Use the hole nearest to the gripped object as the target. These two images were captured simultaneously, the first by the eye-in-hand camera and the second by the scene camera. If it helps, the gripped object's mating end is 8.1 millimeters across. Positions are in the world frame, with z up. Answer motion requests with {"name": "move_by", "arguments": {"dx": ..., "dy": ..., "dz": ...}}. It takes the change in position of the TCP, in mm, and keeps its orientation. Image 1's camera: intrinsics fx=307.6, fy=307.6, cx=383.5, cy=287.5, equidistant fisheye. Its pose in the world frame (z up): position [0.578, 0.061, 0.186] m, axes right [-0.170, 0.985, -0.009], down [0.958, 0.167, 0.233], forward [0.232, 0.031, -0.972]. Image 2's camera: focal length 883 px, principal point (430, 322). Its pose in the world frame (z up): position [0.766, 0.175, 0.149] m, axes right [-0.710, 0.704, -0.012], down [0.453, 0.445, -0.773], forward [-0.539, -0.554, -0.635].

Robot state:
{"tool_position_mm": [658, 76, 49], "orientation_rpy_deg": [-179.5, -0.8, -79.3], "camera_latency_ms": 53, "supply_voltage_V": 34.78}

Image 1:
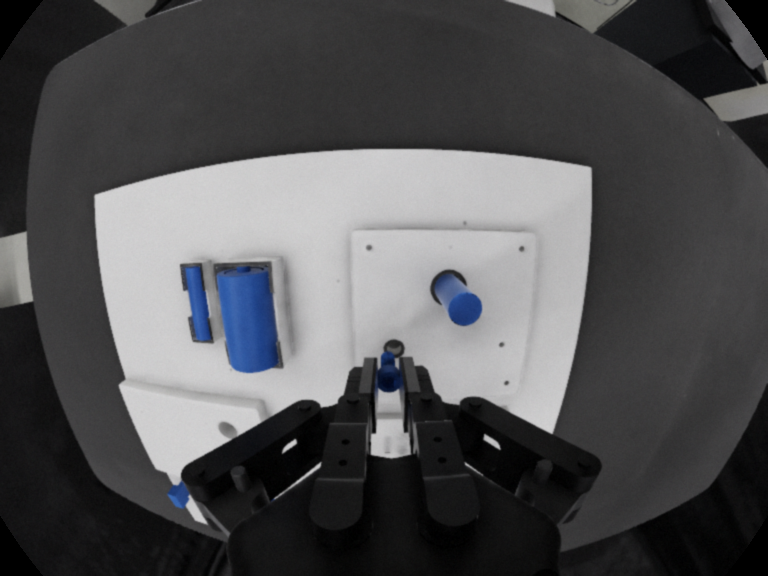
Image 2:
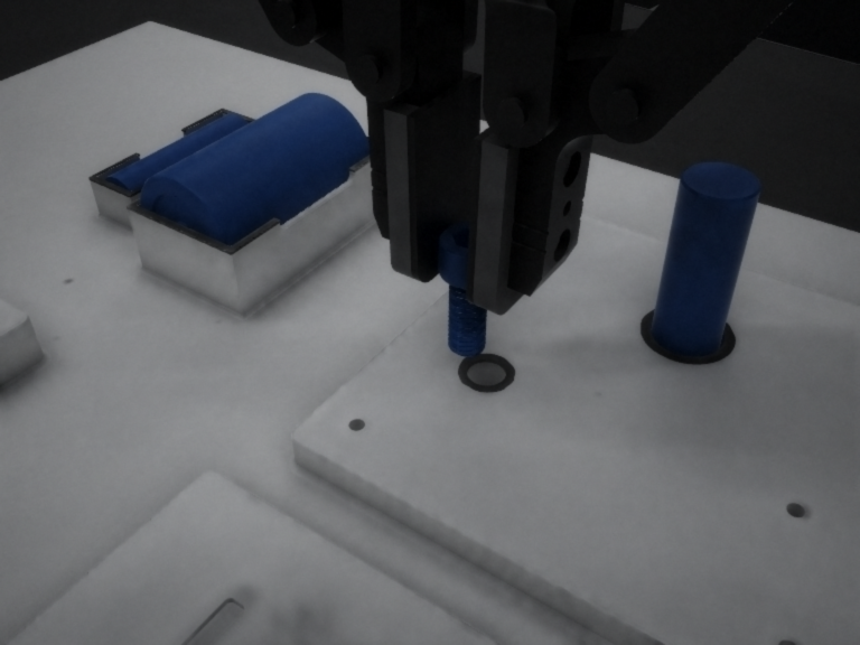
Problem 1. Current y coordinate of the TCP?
76 mm
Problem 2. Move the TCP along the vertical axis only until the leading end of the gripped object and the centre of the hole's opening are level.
{"name": "move_by", "arguments": {"dx": 0, "dy": 0, "dz": -7}}
